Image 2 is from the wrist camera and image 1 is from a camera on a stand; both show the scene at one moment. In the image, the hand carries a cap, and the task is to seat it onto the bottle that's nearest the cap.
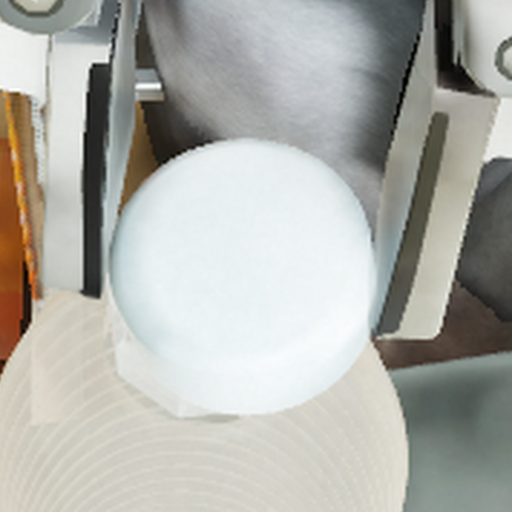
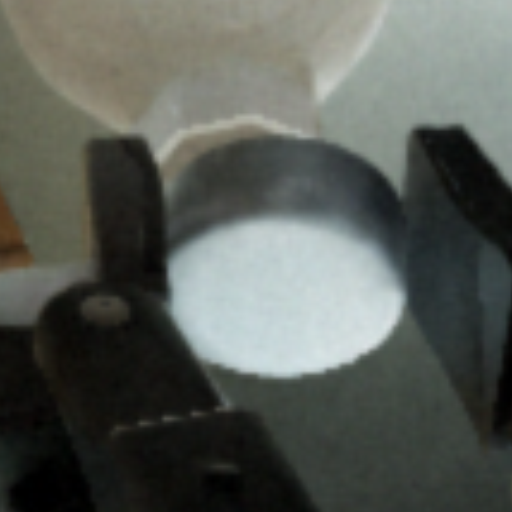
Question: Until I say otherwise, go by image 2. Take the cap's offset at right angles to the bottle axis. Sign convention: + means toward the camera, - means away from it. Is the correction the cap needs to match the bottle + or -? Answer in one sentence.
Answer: The correction is +.

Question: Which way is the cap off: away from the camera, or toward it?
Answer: away

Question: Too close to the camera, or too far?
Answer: Too far.

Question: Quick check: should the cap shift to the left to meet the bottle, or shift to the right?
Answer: It should shift to the left.

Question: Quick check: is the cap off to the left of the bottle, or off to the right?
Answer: It's off to the right.

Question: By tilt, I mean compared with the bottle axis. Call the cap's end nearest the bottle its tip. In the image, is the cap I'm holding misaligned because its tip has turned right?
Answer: Yes
